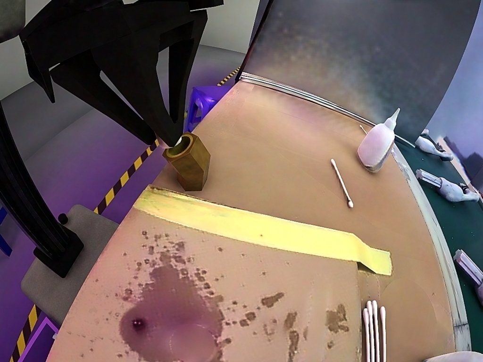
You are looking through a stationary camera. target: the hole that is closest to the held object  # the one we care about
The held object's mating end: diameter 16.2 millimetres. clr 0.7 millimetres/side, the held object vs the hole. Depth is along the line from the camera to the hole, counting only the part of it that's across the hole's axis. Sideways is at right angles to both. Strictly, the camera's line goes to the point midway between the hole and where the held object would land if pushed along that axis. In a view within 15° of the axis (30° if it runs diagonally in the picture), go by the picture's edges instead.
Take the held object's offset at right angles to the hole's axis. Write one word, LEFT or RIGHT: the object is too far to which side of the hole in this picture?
LEFT
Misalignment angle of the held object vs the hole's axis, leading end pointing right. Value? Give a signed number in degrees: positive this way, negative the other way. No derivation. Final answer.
-17
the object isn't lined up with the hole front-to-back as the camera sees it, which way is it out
back, away from the camera
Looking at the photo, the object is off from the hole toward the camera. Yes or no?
No
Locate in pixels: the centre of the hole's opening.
[179, 145]
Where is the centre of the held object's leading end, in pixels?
[170, 141]
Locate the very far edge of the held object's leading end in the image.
[167, 137]
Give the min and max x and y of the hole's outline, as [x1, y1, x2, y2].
[168, 136, 190, 155]
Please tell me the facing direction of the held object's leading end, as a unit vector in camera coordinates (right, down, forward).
[0.07, 0.72, 0.70]
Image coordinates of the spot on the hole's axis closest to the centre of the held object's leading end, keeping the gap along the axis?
[175, 141]
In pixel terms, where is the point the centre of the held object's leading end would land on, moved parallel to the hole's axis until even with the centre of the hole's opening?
[173, 146]
